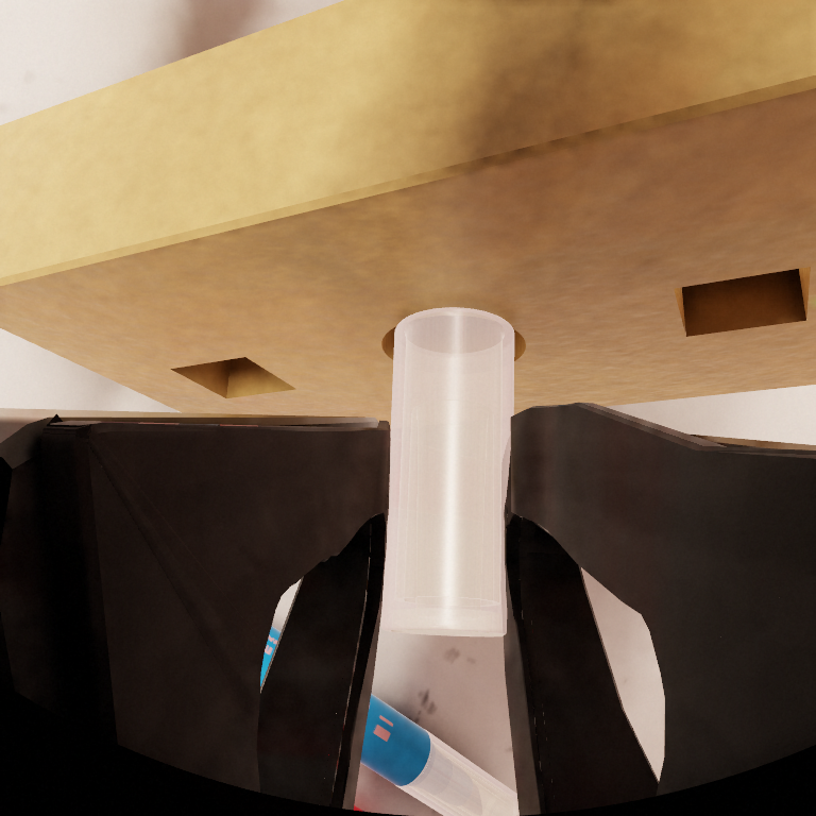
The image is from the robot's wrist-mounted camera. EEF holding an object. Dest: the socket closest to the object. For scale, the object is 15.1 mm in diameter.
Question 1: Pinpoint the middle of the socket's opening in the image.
(453, 347)
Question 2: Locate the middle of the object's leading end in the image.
(454, 333)
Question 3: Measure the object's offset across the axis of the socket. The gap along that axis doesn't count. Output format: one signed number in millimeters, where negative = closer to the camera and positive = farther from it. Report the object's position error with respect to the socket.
-7
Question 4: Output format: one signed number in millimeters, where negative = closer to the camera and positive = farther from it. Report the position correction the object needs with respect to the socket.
7
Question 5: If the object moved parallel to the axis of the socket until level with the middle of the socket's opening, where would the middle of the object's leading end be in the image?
(454, 326)
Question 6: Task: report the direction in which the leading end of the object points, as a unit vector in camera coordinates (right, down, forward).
[0.04, -0.94, 0.32]
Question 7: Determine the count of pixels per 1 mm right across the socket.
7.4
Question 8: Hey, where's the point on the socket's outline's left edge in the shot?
(381, 346)
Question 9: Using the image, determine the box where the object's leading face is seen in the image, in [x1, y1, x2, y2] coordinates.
[394, 306, 514, 356]
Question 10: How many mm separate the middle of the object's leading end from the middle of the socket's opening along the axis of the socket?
1 mm
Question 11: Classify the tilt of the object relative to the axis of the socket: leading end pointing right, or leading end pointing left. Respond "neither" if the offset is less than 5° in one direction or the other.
neither
